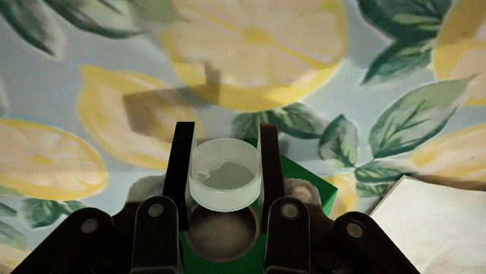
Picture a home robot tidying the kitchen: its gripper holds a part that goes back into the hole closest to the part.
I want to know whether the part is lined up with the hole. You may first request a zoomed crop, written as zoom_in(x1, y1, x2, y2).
zoom_in(150, 114, 310, 274)
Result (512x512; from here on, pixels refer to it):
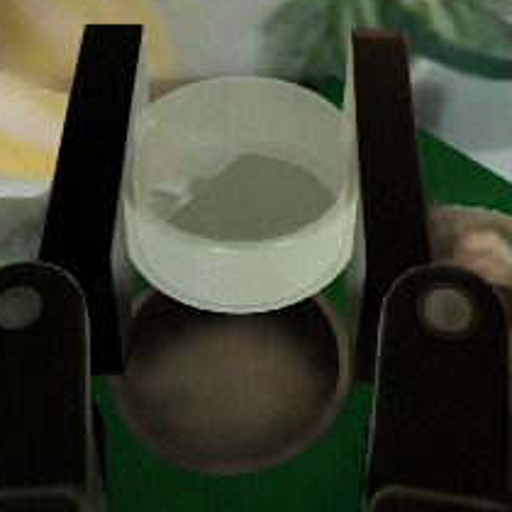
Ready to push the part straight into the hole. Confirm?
No. Tilt the part's rear end 7 degrees closer to the camera, pivoting on its leading end. Shift the part 0.0021 m left and 0.0019 m farther from the camera. Then guide it straight in.
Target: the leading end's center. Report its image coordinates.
(241, 224)
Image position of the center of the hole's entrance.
(229, 357)
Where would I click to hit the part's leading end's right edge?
(359, 220)
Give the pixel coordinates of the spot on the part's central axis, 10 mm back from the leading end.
(241, 163)
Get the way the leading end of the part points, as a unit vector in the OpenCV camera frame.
[-0.02, 0.77, 0.64]
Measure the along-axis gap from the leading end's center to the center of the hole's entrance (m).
0.0339
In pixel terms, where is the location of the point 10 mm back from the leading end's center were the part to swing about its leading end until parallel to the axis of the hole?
(240, 171)
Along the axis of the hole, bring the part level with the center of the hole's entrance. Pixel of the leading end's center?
(244, 369)
